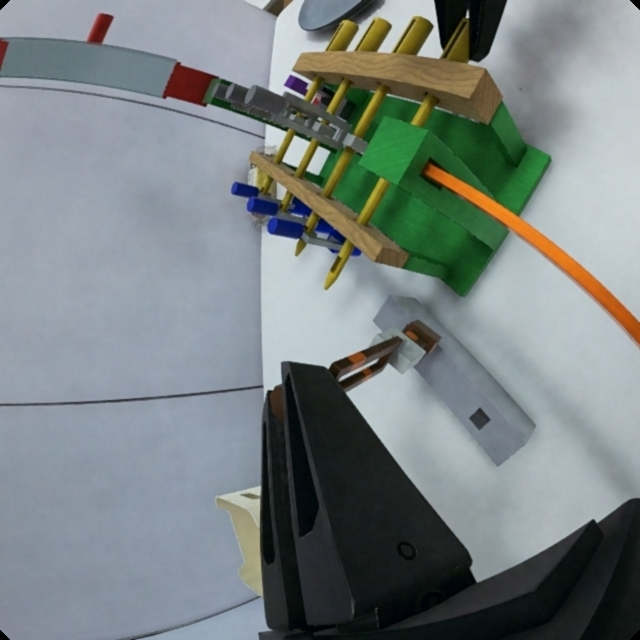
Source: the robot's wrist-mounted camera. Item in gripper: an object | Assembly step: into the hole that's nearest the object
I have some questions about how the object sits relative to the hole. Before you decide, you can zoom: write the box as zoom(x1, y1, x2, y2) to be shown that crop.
zoom(330, 260, 490, 420)
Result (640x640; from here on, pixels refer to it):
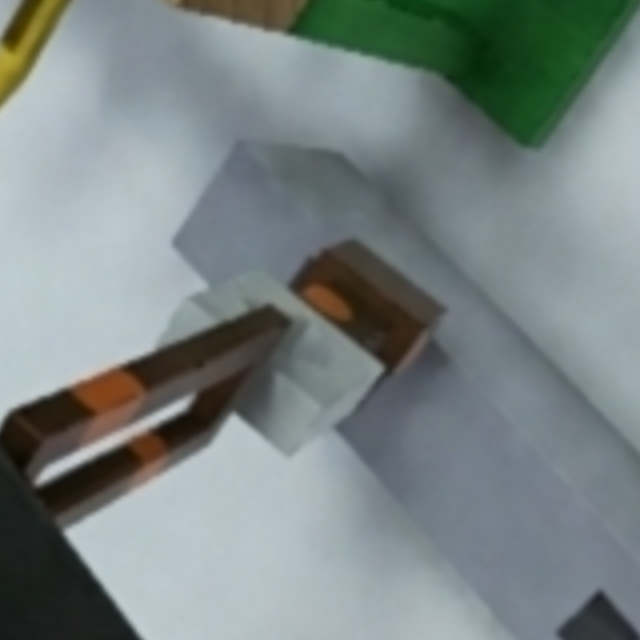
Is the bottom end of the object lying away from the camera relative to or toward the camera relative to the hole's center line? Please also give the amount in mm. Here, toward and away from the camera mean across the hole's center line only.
Toward, 17 mm
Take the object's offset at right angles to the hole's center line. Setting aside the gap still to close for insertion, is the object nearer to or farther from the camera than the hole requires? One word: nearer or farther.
nearer
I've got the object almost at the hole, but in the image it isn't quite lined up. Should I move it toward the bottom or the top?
bottom
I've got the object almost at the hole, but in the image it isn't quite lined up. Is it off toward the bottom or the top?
top
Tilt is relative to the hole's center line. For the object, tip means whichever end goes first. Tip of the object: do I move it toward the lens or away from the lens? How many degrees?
Toward the lens, 10°
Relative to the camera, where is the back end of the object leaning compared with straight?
Toward the camera
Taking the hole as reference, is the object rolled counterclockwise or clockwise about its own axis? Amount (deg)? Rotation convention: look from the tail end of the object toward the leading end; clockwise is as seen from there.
Counterclockwise, 4 degrees
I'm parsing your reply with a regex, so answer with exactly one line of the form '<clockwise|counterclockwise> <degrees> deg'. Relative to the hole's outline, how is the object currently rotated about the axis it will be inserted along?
counterclockwise 4 deg
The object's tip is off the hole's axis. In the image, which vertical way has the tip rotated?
Up
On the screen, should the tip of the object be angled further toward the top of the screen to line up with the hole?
No
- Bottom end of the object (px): (385, 297)
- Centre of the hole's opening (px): (331, 334)
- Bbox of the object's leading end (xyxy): [322, 236, 449, 358]
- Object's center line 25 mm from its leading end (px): (334, 325)
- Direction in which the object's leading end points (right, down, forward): [0.60, -0.12, 0.79]
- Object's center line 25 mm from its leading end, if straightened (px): (304, 302)
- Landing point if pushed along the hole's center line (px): (412, 295)
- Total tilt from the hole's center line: 13 degrees
